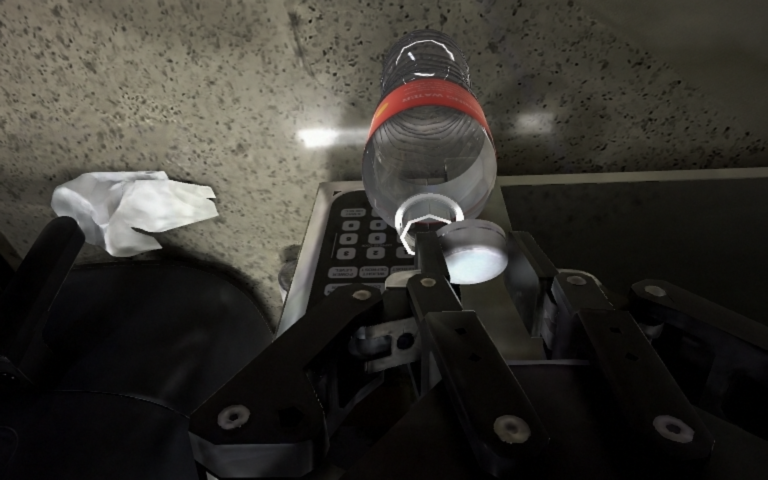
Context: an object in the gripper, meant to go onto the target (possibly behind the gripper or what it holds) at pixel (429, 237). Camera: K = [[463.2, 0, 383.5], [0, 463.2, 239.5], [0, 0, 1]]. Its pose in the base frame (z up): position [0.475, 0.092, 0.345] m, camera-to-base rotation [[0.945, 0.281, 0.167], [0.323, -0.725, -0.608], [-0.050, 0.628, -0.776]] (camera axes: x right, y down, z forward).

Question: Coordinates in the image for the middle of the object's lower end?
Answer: (467, 240)

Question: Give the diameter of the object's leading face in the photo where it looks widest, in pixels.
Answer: 76 px

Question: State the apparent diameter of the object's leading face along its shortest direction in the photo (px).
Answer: 41 px

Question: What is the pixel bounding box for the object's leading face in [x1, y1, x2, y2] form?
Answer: [429, 217, 505, 260]

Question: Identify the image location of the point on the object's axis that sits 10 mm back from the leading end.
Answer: (470, 263)

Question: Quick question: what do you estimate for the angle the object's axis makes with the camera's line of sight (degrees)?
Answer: 57°

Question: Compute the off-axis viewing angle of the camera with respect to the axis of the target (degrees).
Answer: 39°

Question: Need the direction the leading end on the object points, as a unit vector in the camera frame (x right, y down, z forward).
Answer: [-0.02, -0.83, 0.56]

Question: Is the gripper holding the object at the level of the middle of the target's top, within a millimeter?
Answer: No

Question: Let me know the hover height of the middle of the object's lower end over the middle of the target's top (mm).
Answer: 10.0 mm

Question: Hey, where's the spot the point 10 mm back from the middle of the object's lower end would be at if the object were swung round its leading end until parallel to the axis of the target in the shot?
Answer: (469, 258)

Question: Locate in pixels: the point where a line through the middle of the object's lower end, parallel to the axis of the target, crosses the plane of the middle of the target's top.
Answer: (464, 224)

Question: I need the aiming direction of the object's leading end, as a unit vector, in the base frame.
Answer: [-0.16, 0.25, -0.95]

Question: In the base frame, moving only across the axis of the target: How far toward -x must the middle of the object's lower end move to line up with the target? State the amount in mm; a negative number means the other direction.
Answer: 10.4

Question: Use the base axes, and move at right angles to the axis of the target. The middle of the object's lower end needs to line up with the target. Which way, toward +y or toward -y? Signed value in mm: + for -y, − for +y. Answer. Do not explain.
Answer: 11.1

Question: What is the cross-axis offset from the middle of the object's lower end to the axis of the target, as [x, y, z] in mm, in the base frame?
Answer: [-10.4, -11.1, 0.0]

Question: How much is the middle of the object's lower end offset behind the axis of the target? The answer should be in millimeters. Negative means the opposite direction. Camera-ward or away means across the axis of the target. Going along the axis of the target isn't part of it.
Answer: -5.0

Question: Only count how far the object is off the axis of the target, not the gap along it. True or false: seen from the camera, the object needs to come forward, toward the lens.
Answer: False

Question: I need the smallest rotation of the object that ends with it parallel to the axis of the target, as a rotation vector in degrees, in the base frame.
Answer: [-15, -9, 0]

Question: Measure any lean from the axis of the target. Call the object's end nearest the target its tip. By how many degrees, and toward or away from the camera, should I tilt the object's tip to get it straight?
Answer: 17 degrees, away from the camera.

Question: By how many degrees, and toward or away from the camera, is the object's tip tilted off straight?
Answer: 17 degrees, toward the camera.
